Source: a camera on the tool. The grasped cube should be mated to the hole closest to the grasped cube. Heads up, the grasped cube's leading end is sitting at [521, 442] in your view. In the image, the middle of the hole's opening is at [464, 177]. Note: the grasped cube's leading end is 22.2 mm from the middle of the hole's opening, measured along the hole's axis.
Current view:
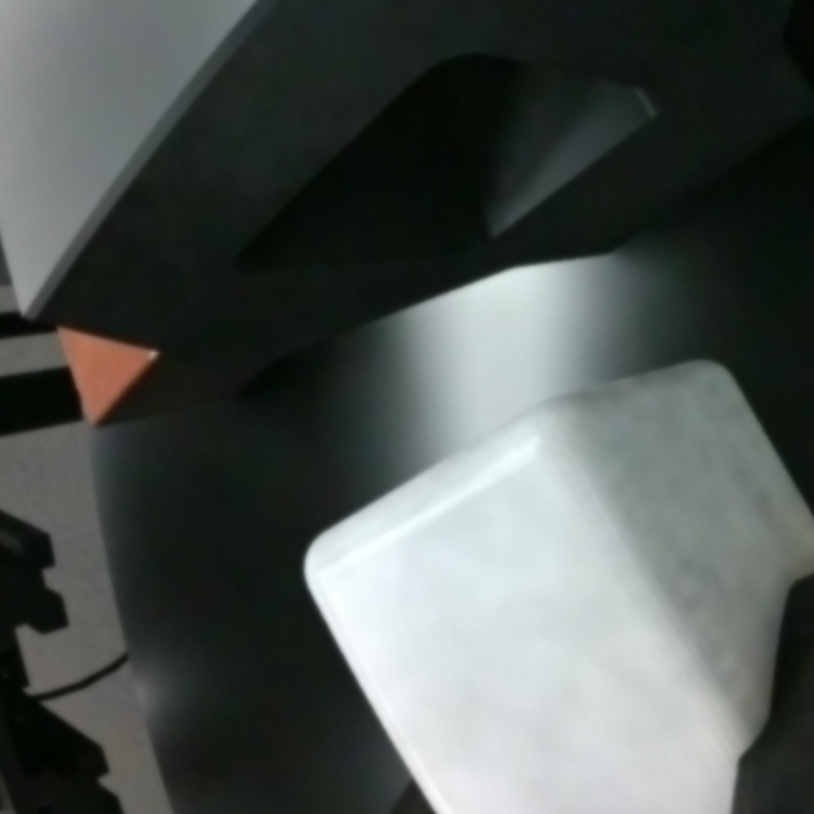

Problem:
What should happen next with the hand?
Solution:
Turn the grasped cube 6° counterclockwise, as seen from its rear end. Shift the grasped cube 6.0 mm right. Then push it straight in.

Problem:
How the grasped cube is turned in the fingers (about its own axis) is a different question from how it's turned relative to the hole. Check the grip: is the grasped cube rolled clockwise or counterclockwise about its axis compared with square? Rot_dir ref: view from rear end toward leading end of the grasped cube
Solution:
clockwise

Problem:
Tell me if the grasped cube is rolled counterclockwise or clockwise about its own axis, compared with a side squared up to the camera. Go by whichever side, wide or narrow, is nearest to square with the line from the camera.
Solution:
counterclockwise
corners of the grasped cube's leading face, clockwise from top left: [282, 551], [552, 385], [717, 347], [503, 474]
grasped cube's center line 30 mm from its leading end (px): [705, 760]
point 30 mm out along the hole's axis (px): [633, 491]
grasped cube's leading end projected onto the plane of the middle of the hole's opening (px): [402, 207]
